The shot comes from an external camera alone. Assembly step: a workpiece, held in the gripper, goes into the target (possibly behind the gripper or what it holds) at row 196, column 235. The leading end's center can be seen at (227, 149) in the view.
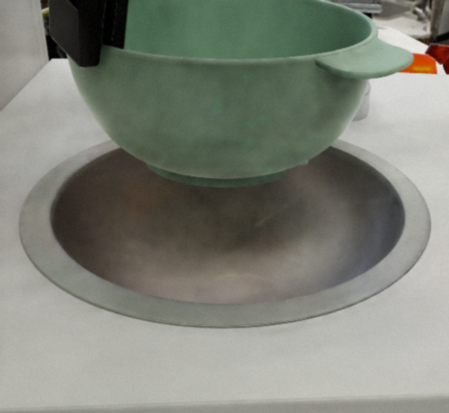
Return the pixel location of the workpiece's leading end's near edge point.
(227, 188)

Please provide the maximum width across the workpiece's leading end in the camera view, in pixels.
171

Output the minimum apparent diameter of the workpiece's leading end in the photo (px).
69

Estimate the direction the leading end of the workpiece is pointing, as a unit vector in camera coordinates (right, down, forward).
[-0.05, 0.87, 0.48]

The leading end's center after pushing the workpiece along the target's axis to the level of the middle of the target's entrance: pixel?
(227, 178)

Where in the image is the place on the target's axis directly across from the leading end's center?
(236, 166)

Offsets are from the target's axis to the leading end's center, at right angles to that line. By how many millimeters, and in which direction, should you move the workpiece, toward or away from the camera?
16 mm toward the camera

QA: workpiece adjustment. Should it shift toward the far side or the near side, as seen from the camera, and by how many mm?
Near side, 16 mm

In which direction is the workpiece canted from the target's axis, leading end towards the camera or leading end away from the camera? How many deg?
1° towards

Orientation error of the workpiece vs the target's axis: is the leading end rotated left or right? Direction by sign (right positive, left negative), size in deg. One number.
1

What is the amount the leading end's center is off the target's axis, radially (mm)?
17
